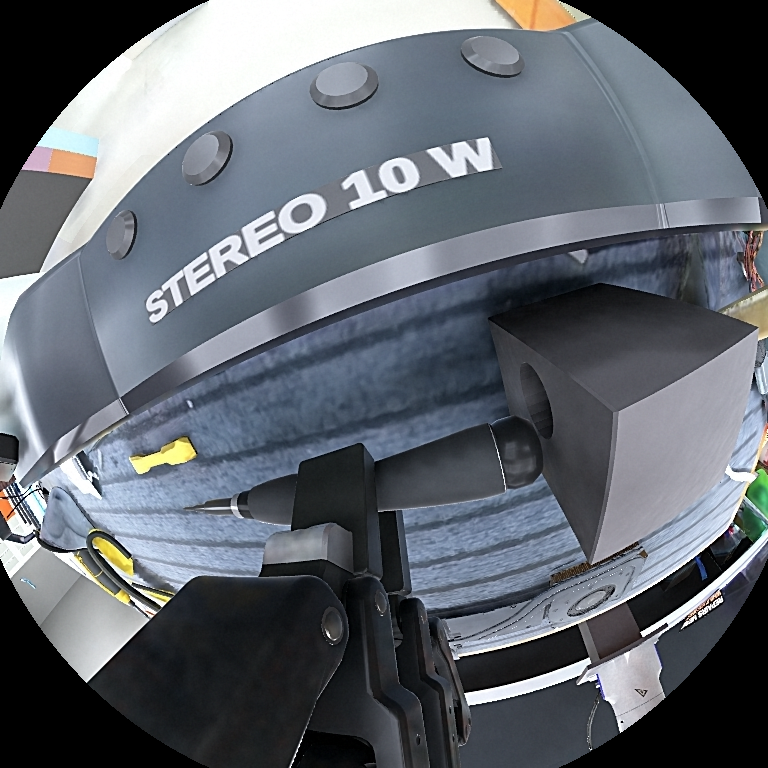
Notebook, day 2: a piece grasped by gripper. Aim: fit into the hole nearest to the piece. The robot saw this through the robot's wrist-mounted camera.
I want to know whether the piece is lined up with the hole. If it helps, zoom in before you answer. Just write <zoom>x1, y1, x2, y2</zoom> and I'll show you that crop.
<zoom>350, 260, 650, 560</zoom>
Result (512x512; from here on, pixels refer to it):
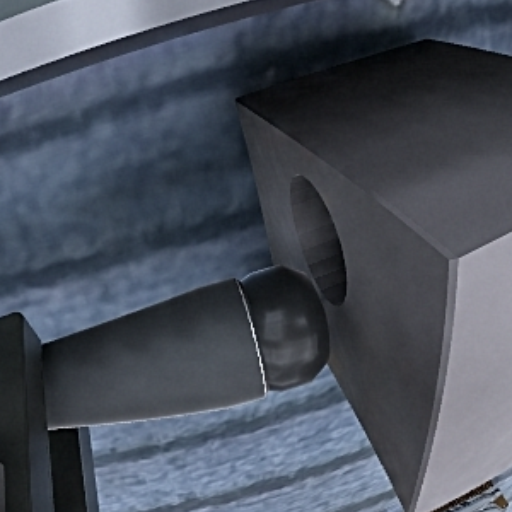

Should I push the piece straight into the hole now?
No. Swing the piece's back end 2.3° toward the bottom of the picture and 2.8° toward the viewer, pivoting on its leading end. Move the piece 12.2 mm toward the top of the picture. Then push it straight in.

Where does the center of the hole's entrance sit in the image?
(316, 240)

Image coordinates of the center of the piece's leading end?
(323, 314)

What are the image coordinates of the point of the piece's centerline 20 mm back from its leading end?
(211, 348)

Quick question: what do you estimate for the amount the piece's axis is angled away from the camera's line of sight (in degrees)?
77.9

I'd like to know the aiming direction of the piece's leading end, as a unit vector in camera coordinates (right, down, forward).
[0.93, -0.29, -0.24]

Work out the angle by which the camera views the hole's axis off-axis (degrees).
73.3

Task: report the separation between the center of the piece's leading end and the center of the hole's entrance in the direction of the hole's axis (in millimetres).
3.2

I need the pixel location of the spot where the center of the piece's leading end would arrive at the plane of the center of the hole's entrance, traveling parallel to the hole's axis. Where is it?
(339, 308)
